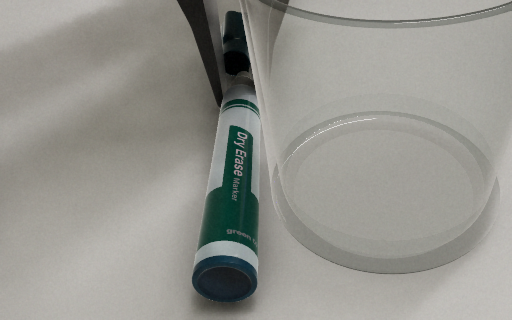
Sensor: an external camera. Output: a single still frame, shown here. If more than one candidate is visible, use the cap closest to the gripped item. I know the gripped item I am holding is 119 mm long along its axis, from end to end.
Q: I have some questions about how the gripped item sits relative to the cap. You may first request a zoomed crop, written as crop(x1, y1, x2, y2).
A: crop(180, 20, 280, 120)
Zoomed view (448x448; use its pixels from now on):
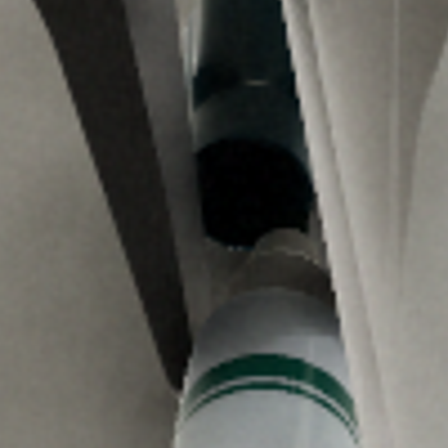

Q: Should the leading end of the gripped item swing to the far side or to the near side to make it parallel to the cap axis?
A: near side

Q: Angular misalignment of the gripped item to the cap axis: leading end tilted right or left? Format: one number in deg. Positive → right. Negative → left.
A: 1

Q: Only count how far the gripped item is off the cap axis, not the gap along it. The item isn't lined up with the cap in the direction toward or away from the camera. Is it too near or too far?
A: Too far
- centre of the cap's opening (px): (246, 195)
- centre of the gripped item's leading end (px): (290, 222)
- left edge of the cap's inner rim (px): (186, 189)
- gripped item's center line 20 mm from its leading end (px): (280, 329)
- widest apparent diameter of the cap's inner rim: 120 px
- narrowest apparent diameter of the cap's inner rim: 102 px
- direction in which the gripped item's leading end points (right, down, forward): [0.03, -0.65, 0.76]
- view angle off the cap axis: 33°
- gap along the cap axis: 2.1 mm
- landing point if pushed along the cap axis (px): (290, 210)
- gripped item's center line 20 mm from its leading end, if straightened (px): (281, 337)
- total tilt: 3°
